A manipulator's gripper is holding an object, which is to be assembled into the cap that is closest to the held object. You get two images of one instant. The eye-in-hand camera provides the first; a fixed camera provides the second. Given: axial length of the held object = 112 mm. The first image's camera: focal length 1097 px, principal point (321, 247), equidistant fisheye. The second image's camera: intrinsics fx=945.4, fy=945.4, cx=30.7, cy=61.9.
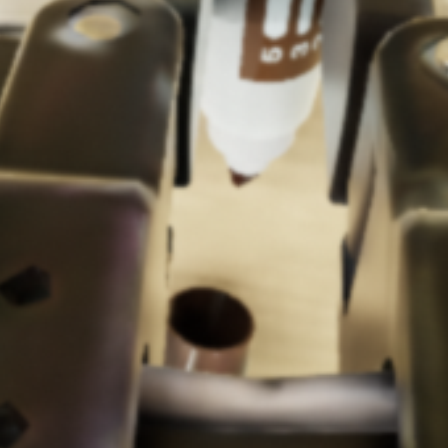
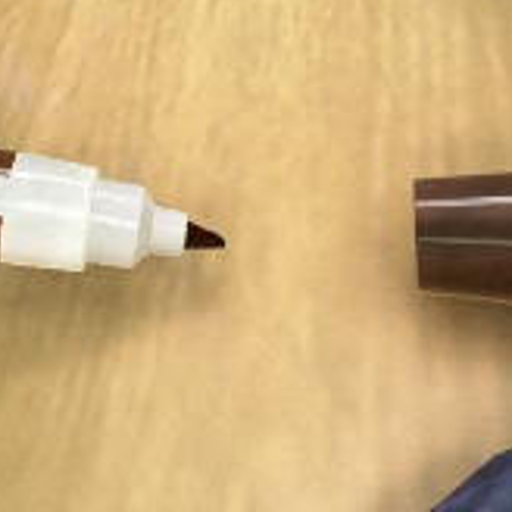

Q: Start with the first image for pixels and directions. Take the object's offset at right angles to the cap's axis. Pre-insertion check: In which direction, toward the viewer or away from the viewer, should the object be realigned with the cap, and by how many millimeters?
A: Toward the viewer, 3.0 mm
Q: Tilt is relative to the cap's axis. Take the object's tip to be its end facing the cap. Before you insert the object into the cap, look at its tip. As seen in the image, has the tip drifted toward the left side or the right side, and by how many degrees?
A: The right side, 4.8 degrees
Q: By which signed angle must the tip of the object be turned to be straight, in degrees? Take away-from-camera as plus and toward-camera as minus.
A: -18.5°
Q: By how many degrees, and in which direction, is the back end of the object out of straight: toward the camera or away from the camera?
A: 18.5°, toward the camera
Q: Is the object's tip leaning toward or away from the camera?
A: It's leaning away from the camera.
